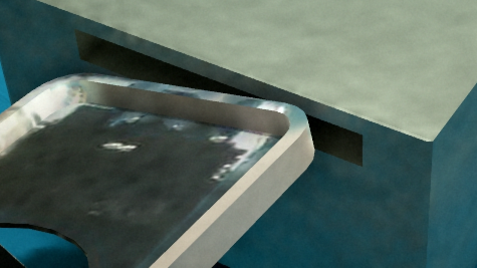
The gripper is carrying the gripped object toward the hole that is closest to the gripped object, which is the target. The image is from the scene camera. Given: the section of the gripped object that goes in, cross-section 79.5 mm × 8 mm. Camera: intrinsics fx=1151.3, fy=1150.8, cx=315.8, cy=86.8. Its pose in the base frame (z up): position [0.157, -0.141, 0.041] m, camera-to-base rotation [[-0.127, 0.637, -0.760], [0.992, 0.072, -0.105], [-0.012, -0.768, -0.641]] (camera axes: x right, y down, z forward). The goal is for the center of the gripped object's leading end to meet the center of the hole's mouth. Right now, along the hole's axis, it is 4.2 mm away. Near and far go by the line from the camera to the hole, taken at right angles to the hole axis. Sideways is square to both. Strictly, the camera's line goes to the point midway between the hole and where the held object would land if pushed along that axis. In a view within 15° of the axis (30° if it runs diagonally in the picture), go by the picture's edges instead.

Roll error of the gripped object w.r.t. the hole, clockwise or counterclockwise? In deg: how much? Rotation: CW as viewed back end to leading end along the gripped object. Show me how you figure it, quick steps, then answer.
Across its leading end, its midline runs from (184, 87) to (192, 116)
Matched to the hole, that would run from (187, 88) to (189, 115)
So it's rolled about 14° counterclockwise
So: counterclockwise, 14°
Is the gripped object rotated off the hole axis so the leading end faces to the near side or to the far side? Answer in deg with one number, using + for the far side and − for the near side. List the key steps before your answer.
If it were straight, the gripped object would be seen about 54° from end-on
It's seen about 52° from end-on
Its back end leans 54 - 52 = 2° to the near side, so its leading end points to the far side
So: 2
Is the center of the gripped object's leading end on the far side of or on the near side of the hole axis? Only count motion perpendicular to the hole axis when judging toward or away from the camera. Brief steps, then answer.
Leading end at (188, 101), hole at (211, 94)
Gap along the axis ≈ 4.2 mm
Pushed straight in, it lands at (198, 91)
Its miss has a component of 7.2 px to the far side
Scale that way ≈ 2.56 px/mm
Offset = 7.2 / 2.56 = 2.8 mm
So: far side
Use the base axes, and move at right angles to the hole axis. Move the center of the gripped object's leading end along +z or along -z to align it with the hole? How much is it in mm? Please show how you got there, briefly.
Move toward the bottom of the picture ≈ 2.5 mm, along [0.32, 0.74, -0.60]
Move to the far side ≈ -2.8 mm, along [-0.24, -0.55, -0.80]
z: 2.5 × -0.6 + -2.8 × -0.8 = 0.7 mm
So: +z, 0.7 mm
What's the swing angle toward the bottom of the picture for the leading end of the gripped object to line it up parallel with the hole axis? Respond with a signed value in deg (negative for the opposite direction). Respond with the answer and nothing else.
-3
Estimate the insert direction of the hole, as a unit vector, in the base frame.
[-0.92, 0.39, 0.00]
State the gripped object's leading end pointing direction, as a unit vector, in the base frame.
[-0.91, 0.41, -0.06]
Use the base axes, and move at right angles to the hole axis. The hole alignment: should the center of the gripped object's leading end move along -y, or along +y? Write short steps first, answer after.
Move toward the bottom of the picture ≈ 2.5 mm, along [0.32, 0.74, -0.60]
Move to the far side ≈ -2.8 mm, along [-0.24, -0.55, -0.80]
y: 2.5 × 0.74 + -2.8 × -0.55 = 3.4 mm
So: +y
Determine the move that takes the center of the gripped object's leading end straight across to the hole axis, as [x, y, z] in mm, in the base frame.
[1.4, 3.4, 0.8]
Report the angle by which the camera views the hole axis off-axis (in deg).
53°
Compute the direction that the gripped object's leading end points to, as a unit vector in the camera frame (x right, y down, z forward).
[0.52, -0.50, 0.69]
